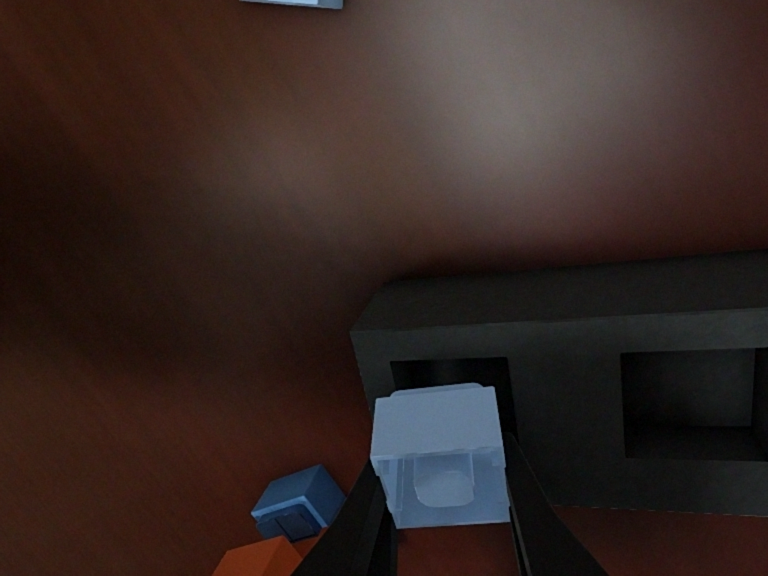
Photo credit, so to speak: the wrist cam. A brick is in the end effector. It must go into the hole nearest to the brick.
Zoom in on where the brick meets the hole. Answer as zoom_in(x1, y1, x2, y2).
zoom_in(350, 300, 600, 550)
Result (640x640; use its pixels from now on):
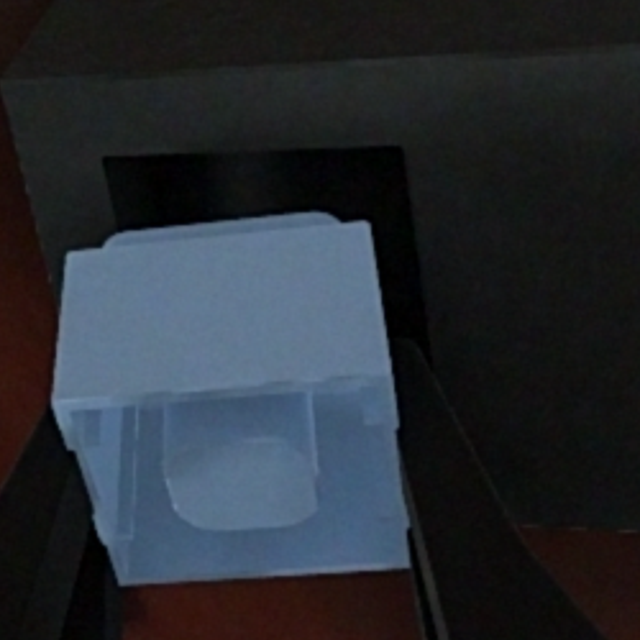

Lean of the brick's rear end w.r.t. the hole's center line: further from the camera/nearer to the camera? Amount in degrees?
9 deg further

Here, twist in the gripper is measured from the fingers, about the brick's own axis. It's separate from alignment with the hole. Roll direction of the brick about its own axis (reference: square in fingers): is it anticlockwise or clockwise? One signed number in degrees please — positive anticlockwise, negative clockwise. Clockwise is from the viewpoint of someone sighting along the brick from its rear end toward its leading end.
+1

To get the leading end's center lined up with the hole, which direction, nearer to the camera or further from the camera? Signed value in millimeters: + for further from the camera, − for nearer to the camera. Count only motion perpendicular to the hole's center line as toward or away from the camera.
-0.9

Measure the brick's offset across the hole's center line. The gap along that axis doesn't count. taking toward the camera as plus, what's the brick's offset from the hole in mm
-0.9 mm

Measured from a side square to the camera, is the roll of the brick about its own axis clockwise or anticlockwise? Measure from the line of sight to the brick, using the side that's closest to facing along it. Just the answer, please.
anticlockwise

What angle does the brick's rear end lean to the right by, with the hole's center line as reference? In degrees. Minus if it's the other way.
+13

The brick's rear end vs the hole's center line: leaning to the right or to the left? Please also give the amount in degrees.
13 deg right

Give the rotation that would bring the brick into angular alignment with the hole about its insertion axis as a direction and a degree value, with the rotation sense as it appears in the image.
anticlockwise 2 deg

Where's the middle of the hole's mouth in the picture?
(269, 278)

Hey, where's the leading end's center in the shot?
(235, 300)

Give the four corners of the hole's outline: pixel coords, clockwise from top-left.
(100, 156), (402, 145), (437, 398), (155, 392)

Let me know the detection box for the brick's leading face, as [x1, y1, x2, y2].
[97, 205, 365, 384]

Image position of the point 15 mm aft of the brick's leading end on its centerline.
(239, 412)

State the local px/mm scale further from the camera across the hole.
7.0

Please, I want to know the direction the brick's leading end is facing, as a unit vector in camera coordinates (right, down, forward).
[0.06, -0.58, 0.81]

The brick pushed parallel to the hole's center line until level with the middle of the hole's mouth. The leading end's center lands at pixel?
(242, 276)

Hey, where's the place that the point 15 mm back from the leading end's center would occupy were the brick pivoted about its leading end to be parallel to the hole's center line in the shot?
(210, 389)

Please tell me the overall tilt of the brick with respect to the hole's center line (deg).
16
